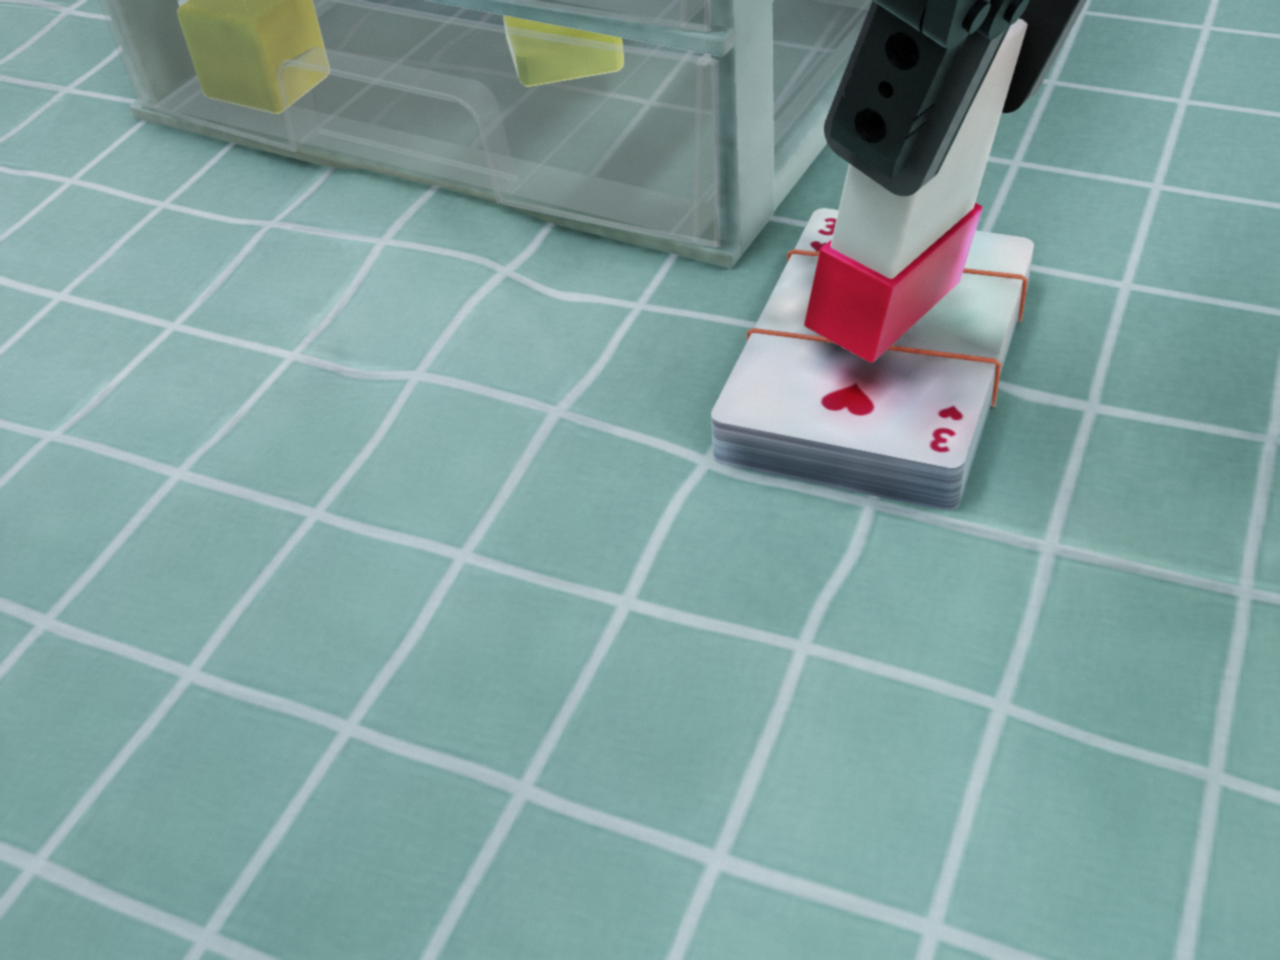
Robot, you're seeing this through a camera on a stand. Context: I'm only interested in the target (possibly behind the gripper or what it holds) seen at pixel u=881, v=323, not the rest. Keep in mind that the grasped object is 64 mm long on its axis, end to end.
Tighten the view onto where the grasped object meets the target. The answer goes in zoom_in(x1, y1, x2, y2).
zoom_in(610, 170, 1190, 750)
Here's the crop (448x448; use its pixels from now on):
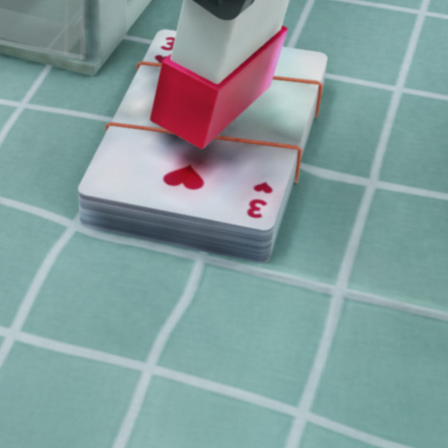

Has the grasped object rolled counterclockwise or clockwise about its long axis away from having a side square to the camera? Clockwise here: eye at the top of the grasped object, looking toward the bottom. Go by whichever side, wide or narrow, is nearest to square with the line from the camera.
Clockwise

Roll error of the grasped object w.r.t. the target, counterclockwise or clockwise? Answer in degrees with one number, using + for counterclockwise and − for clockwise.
-18

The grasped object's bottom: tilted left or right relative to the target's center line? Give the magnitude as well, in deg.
Left, 9 deg

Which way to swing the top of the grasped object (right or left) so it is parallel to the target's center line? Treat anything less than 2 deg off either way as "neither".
Left

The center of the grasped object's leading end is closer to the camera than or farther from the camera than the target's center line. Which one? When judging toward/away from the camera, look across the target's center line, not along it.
Closer

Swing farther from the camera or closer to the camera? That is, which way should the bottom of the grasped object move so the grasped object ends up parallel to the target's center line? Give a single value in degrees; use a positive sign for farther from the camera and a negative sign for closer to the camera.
-1

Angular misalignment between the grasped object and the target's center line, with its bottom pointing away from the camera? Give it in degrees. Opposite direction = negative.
1
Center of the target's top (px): [209, 118]
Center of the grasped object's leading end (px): [211, 103]
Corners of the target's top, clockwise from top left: [155, 27], [331, 53], [276, 233], [72, 192]
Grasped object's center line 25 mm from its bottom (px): [230, 31]
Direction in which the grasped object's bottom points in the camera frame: [-0.08, 0.68, 0.73]
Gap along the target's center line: 14.7 mm
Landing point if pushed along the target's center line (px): [208, 143]
